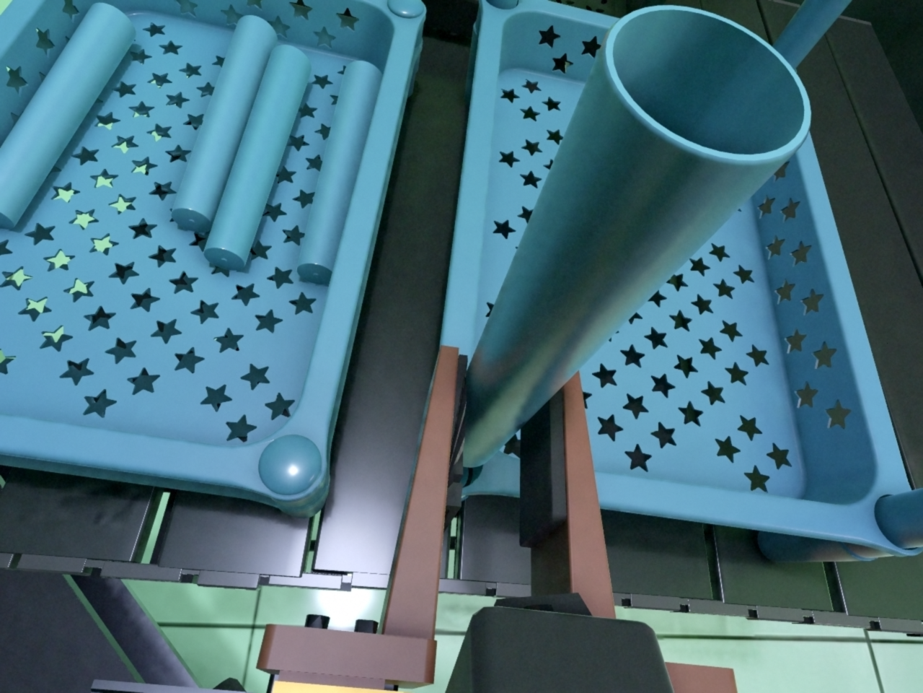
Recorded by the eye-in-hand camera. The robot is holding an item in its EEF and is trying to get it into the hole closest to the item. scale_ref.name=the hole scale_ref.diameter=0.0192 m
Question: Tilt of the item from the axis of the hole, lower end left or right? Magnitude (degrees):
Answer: Right, 0.4°

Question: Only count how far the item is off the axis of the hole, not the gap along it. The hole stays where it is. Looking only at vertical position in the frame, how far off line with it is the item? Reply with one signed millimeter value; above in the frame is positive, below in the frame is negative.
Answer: +2.5 mm

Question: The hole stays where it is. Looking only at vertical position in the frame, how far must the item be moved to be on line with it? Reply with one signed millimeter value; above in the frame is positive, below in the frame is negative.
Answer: -2.5 mm

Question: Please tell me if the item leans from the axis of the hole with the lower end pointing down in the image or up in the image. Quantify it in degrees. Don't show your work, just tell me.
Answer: Up, 1.0°
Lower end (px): (468,440)
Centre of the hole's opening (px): (454,458)
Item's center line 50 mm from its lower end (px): (507,381)
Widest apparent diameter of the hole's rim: 59 px
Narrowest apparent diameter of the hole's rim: 56 px
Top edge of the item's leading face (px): (468,413)
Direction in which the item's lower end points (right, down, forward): [-0.17, 0.42, 0.89]
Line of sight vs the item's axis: 18.7°
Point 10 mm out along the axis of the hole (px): (459,450)
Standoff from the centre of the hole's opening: 13.1 mm
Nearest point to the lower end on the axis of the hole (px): (461,447)
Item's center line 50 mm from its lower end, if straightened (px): (508,378)
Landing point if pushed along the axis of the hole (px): (461,451)
